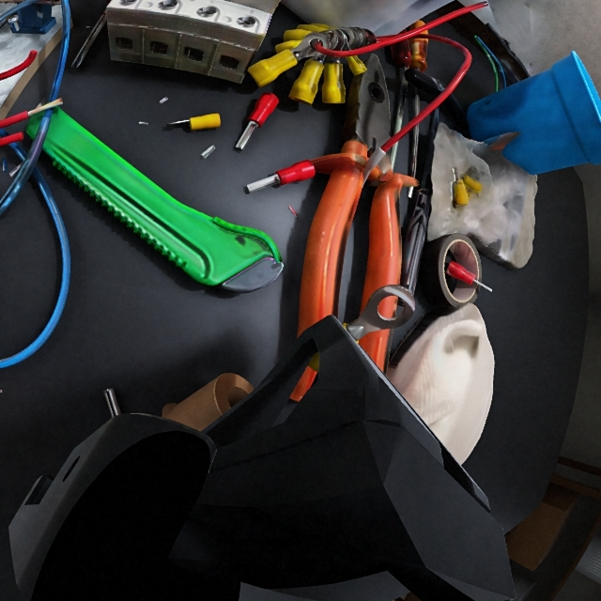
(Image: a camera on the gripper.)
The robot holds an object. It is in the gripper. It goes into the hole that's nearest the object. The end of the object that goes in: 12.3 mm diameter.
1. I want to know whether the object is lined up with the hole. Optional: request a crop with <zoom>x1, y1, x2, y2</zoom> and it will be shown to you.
<zoom>150, 210, 440, 500</zoom>
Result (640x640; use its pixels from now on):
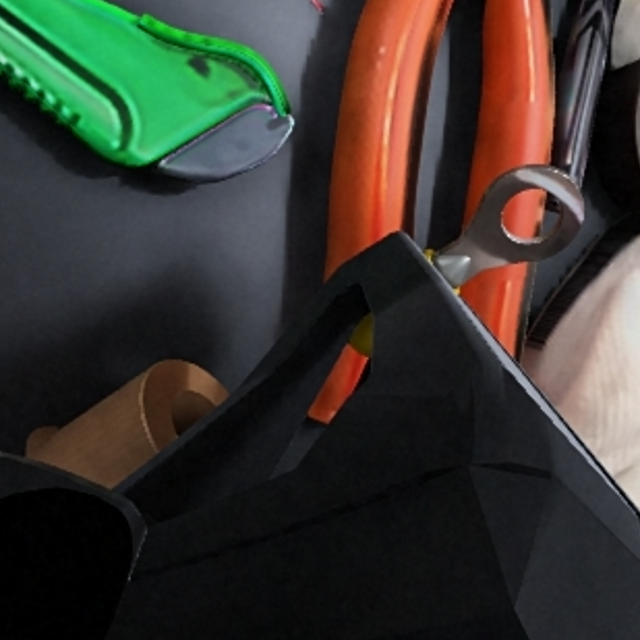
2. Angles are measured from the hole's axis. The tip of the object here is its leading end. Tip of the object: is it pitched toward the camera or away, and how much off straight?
Away, 5°
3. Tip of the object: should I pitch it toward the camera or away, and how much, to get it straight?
Toward, 5°
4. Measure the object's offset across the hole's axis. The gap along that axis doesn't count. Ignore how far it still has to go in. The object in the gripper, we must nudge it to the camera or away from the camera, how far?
To the camera, 9.9 mm.
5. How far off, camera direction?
9.9 mm too far from the camera.
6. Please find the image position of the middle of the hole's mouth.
(203, 428)
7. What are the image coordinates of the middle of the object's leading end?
(355, 327)
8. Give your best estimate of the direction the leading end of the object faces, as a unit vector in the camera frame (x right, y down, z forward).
[-0.75, 0.55, 0.37]
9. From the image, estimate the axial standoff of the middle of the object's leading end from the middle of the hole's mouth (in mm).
31.7 mm
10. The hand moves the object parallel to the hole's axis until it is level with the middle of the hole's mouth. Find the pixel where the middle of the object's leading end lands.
(226, 408)
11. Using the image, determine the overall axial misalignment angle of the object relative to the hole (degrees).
5 degrees
